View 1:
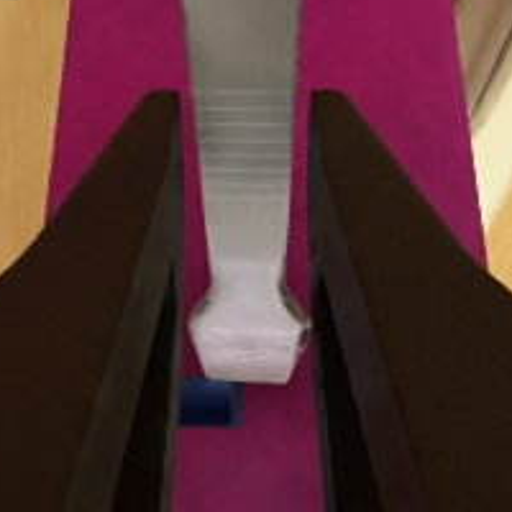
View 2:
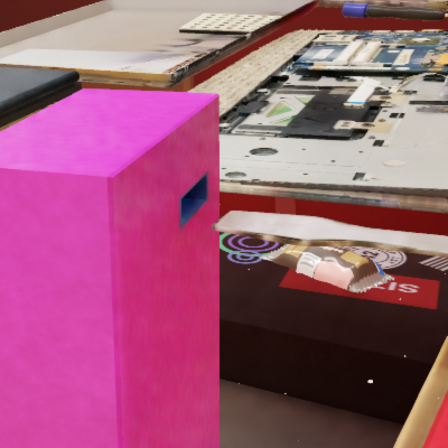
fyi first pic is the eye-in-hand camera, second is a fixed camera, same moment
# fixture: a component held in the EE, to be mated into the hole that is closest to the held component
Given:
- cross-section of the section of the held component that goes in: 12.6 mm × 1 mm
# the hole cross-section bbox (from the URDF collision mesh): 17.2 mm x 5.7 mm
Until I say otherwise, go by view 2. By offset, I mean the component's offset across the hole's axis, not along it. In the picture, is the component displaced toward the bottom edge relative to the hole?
Yes
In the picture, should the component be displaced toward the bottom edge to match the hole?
No
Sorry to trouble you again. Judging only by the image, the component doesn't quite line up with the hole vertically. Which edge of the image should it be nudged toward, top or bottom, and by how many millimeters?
Top, 4 mm
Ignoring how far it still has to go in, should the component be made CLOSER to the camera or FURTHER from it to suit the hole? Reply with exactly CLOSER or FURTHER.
FURTHER
